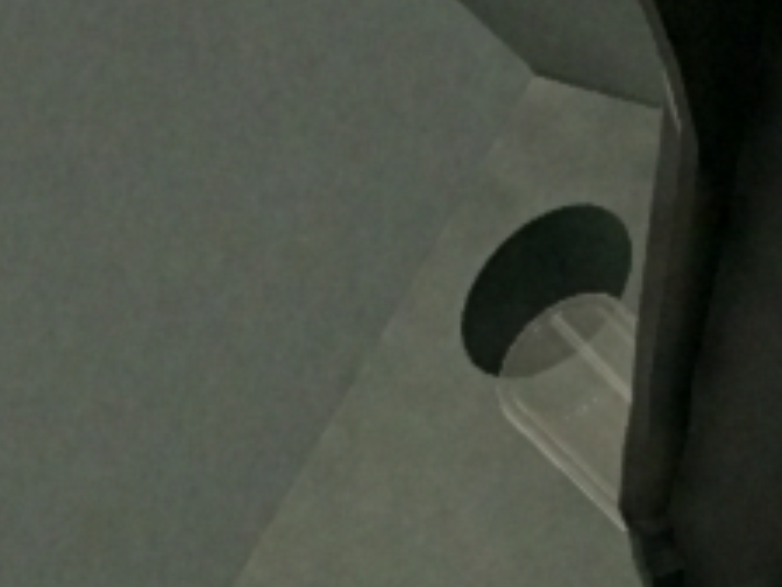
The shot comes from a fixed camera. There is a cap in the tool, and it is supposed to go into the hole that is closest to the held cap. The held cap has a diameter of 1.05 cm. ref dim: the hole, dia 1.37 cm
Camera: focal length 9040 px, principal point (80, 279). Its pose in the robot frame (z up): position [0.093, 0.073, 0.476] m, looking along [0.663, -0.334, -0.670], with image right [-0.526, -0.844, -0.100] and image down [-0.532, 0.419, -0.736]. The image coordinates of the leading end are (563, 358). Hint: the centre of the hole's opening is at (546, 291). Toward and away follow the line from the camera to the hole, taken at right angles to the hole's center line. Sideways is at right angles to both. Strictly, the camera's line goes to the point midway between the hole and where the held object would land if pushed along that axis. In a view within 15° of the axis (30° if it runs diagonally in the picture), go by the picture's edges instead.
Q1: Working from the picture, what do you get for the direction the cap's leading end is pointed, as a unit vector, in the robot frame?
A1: [1.00, -0.01, 0.02]
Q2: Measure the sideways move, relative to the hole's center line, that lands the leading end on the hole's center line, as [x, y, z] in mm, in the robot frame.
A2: [0.0, -4.6, -3.2]
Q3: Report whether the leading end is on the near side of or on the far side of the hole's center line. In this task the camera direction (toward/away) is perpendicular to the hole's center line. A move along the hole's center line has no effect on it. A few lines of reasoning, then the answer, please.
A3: Leading end at (563, 358), hole at (546, 291)
Gap along the axis ≈ 9.1 mm
Pushed straight in, it lands at (486, 284)
Its miss has a component of 48.7 px to the near side
Scale that way ≈ 9.63 px/mm
Offset = 48.7 / 9.63 = 5.1 mm
Answer: Near side
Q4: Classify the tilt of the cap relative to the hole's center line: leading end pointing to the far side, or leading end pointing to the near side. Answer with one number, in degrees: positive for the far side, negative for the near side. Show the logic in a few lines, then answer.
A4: If it were straight, the cap would be seen about 51° from end-on
It's seen about 52° from end-on
Its tail end leans 52 - 51 = 1° to the far side, so its leading end points to the near side
Answer: -1
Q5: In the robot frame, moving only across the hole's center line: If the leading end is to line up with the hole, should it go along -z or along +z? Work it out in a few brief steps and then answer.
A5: Move toward the bottom of the picture ≈ -2.4 mm, along [0.00, 0.87, -0.49]
Move to the far side ≈ 5.1 mm, along [0.00, -0.49, -0.87]
z: -2.4 × -0.49 + 5.1 × -0.87 = -3.3 mm
Answer: -z
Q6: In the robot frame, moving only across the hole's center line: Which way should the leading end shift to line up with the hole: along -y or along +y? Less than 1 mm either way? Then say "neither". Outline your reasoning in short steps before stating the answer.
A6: Move toward the bottom of the picture ≈ -2.4 mm, along [0.00, 0.87, -0.49]
Move to the far side ≈ 5.1 mm, along [0.00, -0.49, -0.87]
y: -2.4 × 0.87 + 5.1 × -0.49 = -4.6 mm
Answer: -y
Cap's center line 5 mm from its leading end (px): (606, 401)
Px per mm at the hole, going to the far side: 9.6
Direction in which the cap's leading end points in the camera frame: [-0.52, -0.55, 0.65]
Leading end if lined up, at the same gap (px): (624, 365)
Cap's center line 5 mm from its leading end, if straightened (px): (606, 399)
